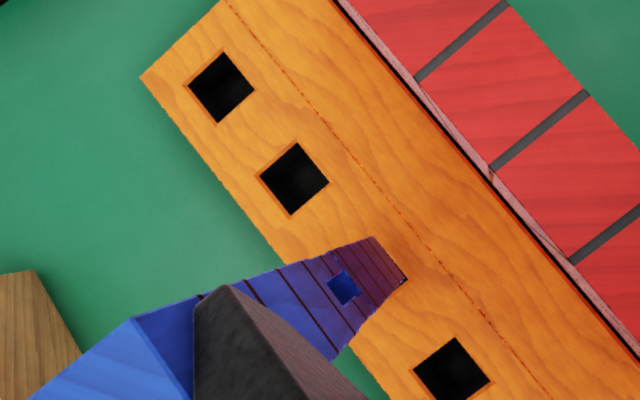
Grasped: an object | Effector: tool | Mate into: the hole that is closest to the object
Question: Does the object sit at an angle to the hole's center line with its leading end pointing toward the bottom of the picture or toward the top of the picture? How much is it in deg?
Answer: down, 1°

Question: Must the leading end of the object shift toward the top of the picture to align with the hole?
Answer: no

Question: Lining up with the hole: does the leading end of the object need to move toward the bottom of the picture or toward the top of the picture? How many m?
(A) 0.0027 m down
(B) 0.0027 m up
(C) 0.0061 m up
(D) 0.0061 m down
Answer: A

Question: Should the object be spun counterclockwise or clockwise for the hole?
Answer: Counterclockwise

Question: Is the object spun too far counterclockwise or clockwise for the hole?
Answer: Clockwise

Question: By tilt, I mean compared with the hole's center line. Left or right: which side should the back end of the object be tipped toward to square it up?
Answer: Left
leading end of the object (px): (368, 272)
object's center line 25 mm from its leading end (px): (353, 282)
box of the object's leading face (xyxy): [331, 235, 405, 309]
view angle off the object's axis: 10°
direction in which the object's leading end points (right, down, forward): [0.20, 0.00, 0.98]
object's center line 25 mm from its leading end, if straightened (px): (350, 284)
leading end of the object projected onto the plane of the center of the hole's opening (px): (377, 266)
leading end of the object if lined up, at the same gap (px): (360, 282)
